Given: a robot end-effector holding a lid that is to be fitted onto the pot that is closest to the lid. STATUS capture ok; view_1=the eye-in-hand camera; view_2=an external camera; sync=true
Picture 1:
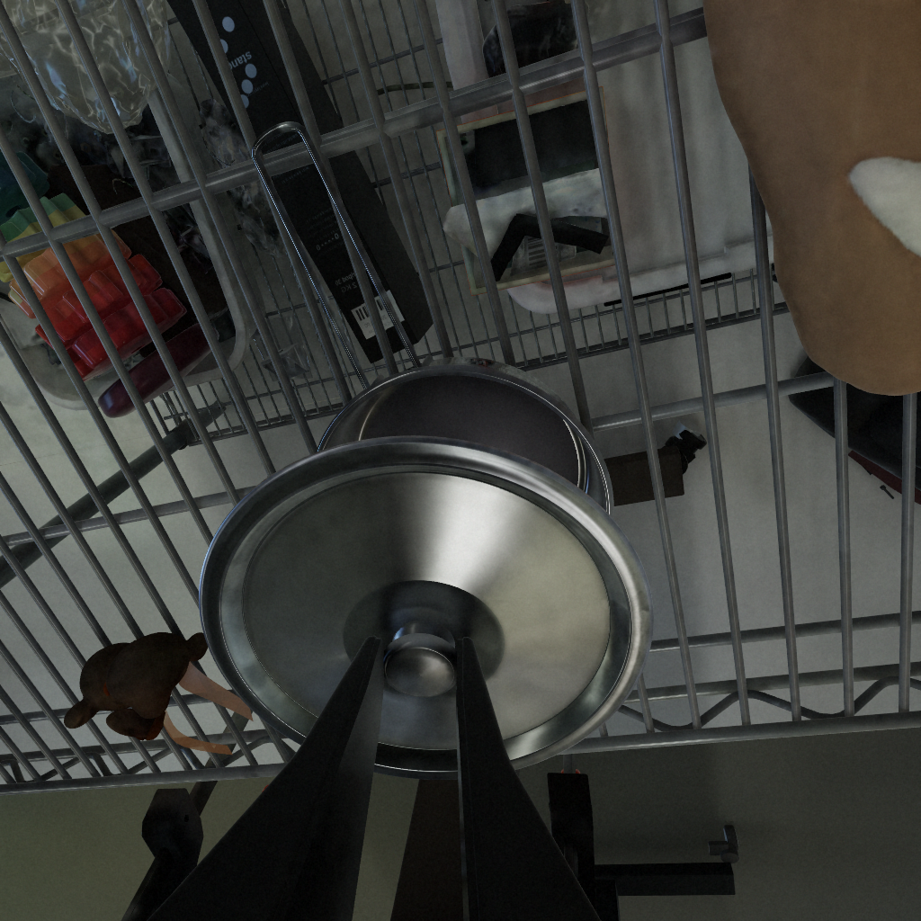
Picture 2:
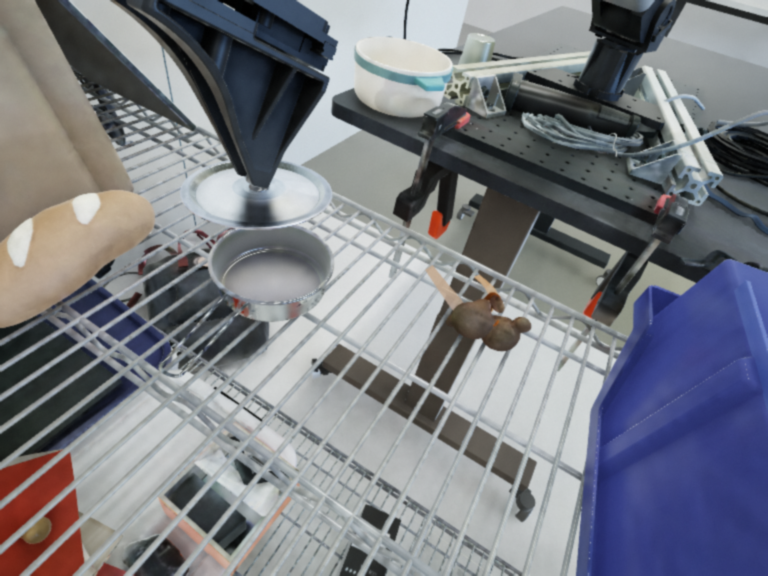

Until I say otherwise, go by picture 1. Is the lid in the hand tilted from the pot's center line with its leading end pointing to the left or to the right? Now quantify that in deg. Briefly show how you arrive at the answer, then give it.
Leading end at (425, 627)
10 mm back along its center line: (421, 661)
If it were straight, that would be at (417, 659)
The difference has a component of 4.7 px to the right
At about 4.73 px/mm, that's 4.7 / 4.73 = 1.0 mm
Its back end leans asin(1.0 / 10) = 6° that way, so its leading end points to the left
=> Left, 6 deg

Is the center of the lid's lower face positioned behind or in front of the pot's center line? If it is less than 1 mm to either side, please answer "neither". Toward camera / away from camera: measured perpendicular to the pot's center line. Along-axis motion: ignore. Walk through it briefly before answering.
Picture 1: leading end at (425, 627), pot at (457, 513)
Picture 2: leading end at (259, 193), pot at (273, 258)
Let g be the gap along the axis, d the offset away from picture 1's camera, and s the offset to the right in picture 1
s ≈ -0.4 mm
In picture 1 it looks 26.5 mm out along the axis: 0.54 g + 0.84 d = 26.5
In picture 2 it looks -8.0 mm across the axis (right is positive): 0.94 d - 0.34 s = -8.0
Solving: g = 62.5 mm, d = -8.7 mm
=> In front

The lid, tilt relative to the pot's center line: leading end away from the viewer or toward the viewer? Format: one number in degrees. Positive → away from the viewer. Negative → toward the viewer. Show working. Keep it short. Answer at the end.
If it were straight, the lid would be seen about 43° from end-on
It's seen about 44° from end-on
Its back end leans 44 - 43 = 1° away from the viewer, so its leading end points toward the viewer
=> -1
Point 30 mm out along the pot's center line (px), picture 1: (442, 569)
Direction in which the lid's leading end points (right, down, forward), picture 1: [0.04, -0.48, 0.87]
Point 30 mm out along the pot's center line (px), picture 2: (272, 228)
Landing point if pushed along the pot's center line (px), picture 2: (262, 261)
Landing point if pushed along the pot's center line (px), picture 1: (461, 490)
